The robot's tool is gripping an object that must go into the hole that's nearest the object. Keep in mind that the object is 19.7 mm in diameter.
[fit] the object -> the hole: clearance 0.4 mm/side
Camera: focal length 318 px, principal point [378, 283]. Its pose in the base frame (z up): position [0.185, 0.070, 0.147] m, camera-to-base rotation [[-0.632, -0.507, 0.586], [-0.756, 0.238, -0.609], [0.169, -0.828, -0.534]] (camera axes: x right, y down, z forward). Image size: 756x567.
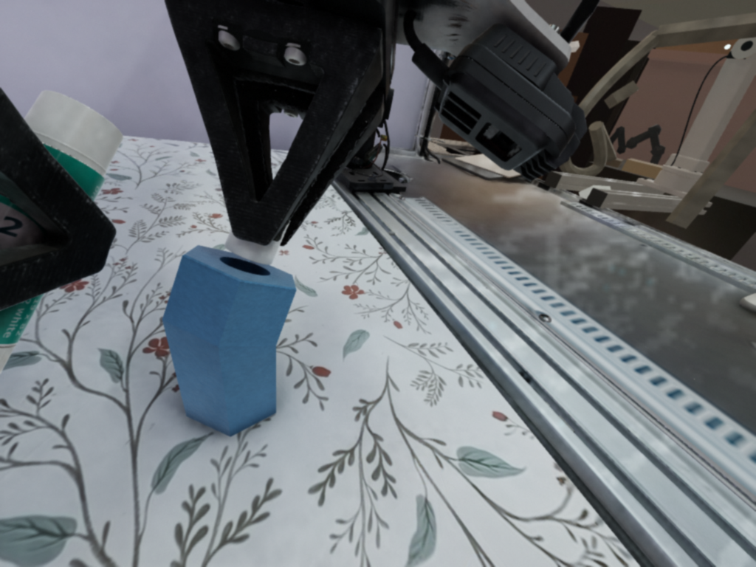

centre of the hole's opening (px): [245, 266]
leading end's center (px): [248, 254]
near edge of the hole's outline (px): [244, 271]
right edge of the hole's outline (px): [270, 273]
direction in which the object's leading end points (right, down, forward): [-0.43, 0.90, 0.12]
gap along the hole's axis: 4.9 mm

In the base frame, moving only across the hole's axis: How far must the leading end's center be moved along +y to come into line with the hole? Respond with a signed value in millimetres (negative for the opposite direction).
-0.2

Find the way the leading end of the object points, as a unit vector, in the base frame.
[-0.12, 0.47, -0.88]

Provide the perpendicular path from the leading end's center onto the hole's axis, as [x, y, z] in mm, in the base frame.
[-0.3, -0.2, -0.1]

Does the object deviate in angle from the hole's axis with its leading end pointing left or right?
left

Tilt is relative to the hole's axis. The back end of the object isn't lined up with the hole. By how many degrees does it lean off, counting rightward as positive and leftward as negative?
+3°

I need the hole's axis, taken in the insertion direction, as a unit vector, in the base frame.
[-0.16, 0.42, -0.89]
